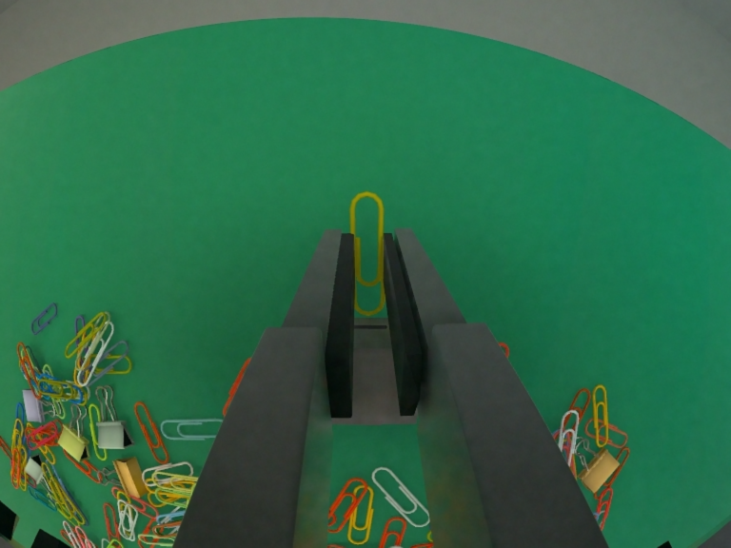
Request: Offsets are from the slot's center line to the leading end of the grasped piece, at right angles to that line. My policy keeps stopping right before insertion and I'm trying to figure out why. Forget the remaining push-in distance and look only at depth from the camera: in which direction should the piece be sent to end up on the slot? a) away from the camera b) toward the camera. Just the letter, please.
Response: b

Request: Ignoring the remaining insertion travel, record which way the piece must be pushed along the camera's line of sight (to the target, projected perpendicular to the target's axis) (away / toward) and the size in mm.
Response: Toward, 2.8 mm
